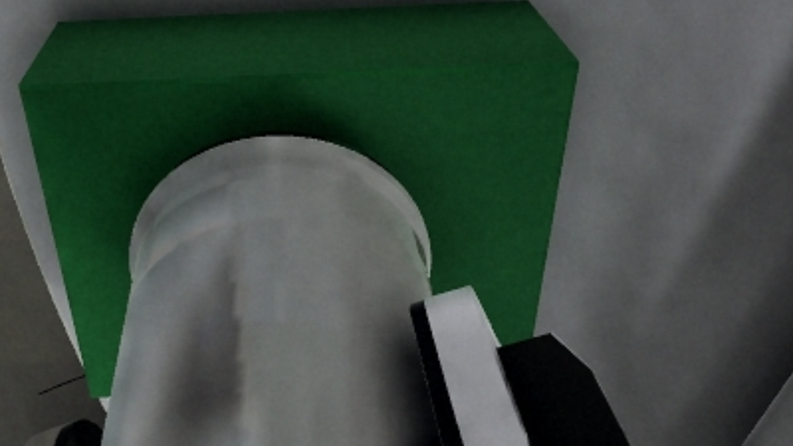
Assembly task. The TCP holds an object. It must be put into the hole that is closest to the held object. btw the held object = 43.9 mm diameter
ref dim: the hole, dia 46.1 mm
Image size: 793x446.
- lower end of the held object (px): [278, 256]
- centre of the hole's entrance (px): [278, 251]
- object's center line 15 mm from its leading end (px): [280, 333]
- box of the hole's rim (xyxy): [138, 130, 421, 351]
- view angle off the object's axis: 41.7°

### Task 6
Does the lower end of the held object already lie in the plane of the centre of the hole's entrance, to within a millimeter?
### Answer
no

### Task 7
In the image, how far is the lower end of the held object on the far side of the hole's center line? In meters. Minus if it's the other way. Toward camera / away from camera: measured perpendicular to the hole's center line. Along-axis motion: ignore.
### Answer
-0.0062

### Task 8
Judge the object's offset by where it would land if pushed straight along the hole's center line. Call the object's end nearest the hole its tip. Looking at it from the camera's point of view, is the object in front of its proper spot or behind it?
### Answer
front

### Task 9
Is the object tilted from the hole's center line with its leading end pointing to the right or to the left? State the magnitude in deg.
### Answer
0.0°
